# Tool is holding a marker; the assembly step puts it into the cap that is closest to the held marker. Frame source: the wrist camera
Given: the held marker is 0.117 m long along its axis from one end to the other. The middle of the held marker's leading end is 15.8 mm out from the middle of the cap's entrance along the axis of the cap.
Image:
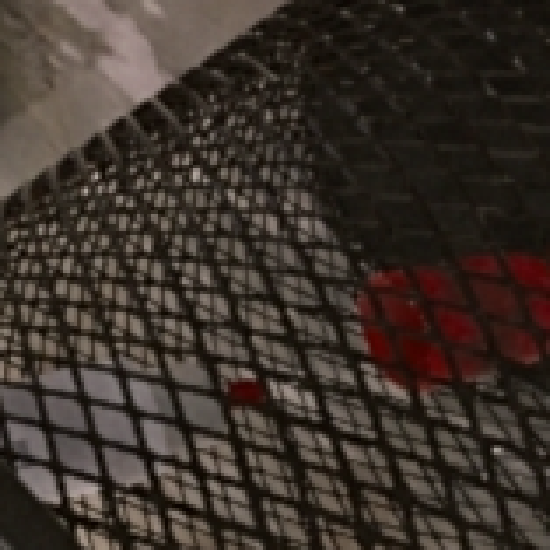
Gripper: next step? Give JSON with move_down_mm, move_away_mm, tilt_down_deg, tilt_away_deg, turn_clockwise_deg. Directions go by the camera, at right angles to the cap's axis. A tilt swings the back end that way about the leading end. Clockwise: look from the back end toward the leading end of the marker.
{"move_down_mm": -2.8, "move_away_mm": 4.4, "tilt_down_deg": 0, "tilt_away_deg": 7, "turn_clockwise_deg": 0}

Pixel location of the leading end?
(270, 387)

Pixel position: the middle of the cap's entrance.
(392, 334)

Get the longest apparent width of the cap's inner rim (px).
114

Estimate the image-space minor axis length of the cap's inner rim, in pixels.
57

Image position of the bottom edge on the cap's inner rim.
(412, 389)

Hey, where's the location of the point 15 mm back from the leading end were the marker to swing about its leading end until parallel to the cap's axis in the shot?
(132, 417)

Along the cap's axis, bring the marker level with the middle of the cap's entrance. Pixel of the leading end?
(422, 354)

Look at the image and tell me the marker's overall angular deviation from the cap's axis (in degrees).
7
